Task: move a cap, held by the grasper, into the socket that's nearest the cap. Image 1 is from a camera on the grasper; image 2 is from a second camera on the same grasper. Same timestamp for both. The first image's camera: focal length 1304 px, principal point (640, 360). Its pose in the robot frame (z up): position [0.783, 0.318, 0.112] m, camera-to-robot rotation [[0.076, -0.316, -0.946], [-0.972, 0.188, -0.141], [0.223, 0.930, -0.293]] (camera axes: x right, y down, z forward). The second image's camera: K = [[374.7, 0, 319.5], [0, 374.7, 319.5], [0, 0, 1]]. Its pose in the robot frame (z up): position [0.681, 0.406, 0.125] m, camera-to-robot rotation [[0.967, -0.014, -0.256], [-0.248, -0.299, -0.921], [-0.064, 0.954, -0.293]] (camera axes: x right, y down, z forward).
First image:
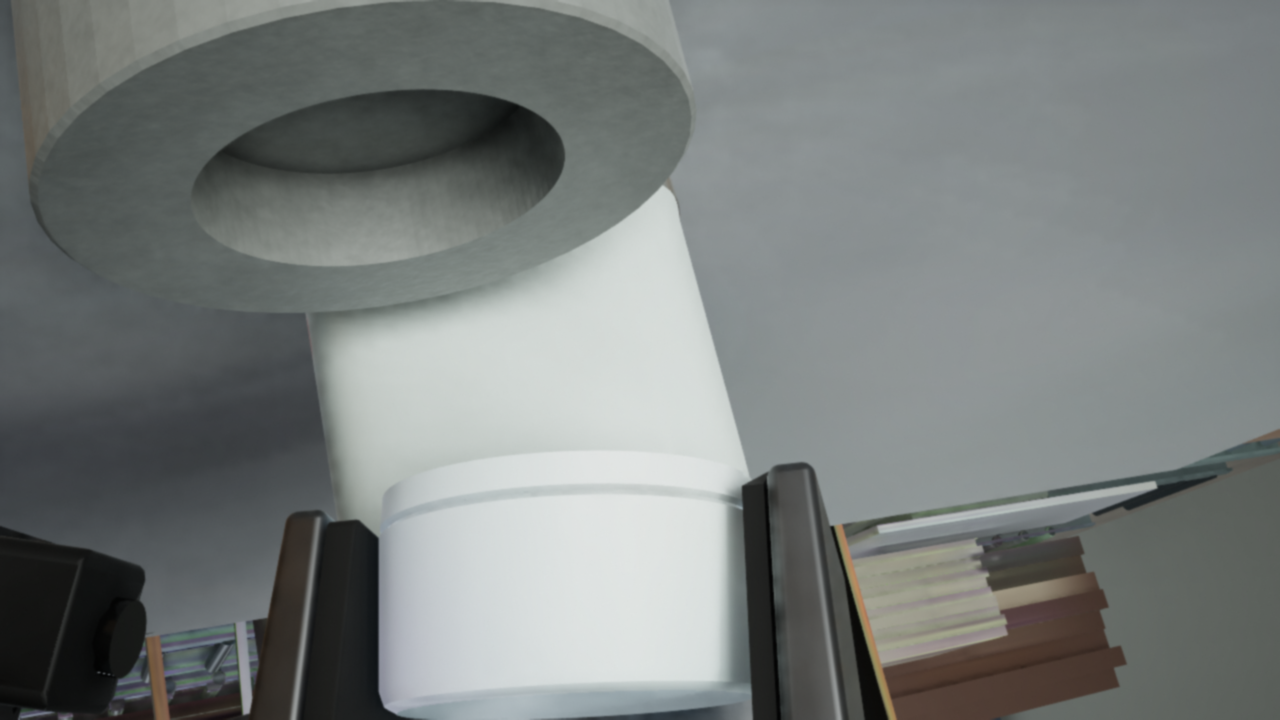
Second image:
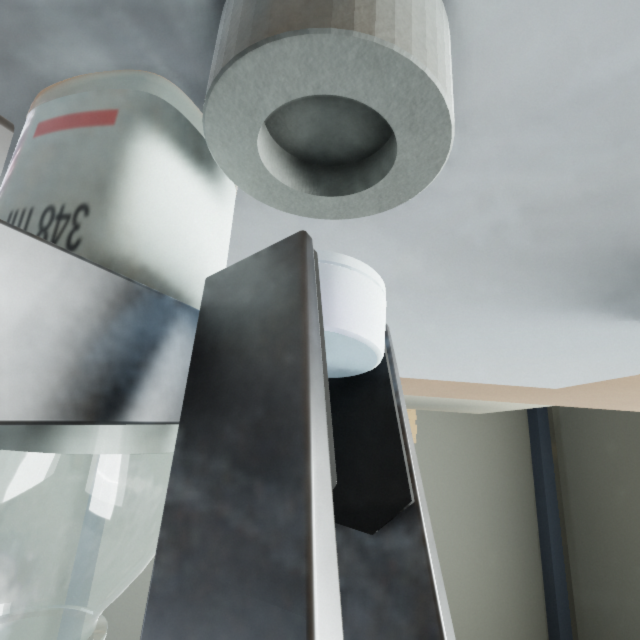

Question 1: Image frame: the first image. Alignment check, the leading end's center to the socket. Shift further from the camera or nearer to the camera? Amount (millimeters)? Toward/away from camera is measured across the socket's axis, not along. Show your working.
The first image: leading end at (569, 497), socket at (384, 188)
The second image: leading end at (319, 290), socket at (326, 154)
Let g be the gap along the axis, d the offset away from the first image's camera, and s the offset to the right in the first image
s ≈ 12.4 mm
In the first image it looks 33.4 mm out along the axis: 0.89 g + 0.45 d - 0.02 s = 33.4
In the second image it looks 0.7 mm across the axis (right is positive): -0.95 d + 0.3 s = 0.7
Solving: g = 36.2 mm, d = 3.2 mm
Final answer: 3.2 mm nearer
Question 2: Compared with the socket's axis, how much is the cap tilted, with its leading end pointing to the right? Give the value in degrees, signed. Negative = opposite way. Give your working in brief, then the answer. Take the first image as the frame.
Leading end at (569, 497)
20 mm back along its center line: (576, 701)
If it were straight, that would be at (612, 696)
The difference has a component of 36.3 px to the left
At about 10.4 px/mm, that's 36.3 / 10.4 = 3.5 mm
Its back end leans asin(3.5 / 20) = 10° that way, so its leading end points to the right
Final answer: 10
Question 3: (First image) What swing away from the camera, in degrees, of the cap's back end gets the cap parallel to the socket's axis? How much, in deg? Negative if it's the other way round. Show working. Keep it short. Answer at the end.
If it were straight, the cap would be seen about 78° from end-on
It's seen about 77° from end-on
Its back end leans 78 - 77 = 1° nearer to the camera, so its leading end points further from the camera
Final answer: 1
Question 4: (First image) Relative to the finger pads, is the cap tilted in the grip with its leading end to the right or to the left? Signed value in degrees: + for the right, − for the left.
0
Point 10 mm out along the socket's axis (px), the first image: (400, 274)
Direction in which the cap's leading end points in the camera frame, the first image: [-0.05, -0.95, 0.32]
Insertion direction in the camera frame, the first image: [-0.22, -0.93, 0.29]
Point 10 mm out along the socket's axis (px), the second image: (324, 184)
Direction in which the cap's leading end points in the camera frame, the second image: [0.10, -0.89, 0.45]
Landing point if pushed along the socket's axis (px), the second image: (327, 183)
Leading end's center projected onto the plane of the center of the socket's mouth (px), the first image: (501, 180)
